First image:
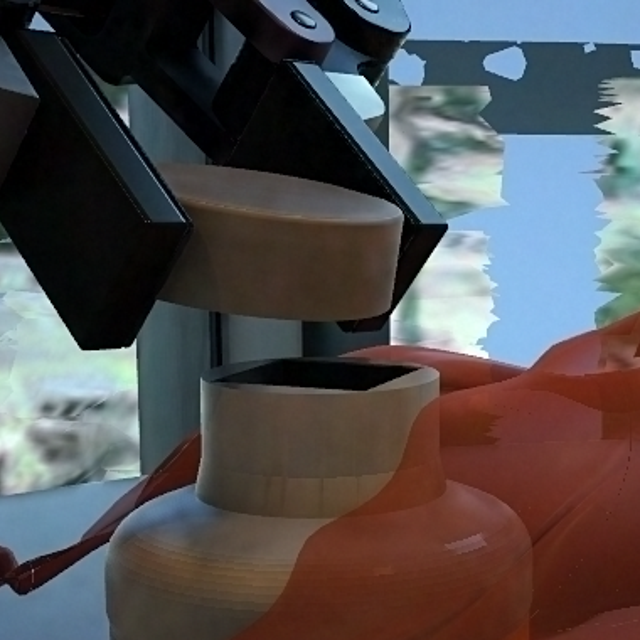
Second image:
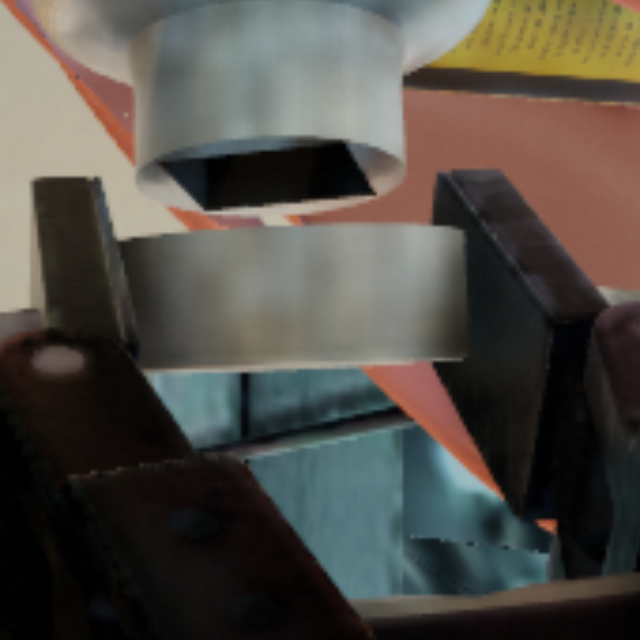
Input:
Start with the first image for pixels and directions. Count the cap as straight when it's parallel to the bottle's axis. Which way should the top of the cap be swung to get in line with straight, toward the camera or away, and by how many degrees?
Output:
Away from the camera, 5°

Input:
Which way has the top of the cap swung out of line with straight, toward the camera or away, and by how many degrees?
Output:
Toward the camera, 5°

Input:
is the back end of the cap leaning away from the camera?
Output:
no

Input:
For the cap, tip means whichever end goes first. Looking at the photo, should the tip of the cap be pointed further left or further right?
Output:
It should be pointed further right.

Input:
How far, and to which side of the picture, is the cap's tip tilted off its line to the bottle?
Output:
8° to the left

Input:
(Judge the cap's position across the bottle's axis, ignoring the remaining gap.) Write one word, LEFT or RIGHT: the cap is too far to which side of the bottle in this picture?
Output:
LEFT

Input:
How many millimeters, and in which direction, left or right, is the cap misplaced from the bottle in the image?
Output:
10 mm, left

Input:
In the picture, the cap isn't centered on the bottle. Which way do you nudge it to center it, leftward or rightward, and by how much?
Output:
Rightward, 10 mm

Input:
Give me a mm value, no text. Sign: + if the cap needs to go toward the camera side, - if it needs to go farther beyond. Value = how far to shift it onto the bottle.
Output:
8
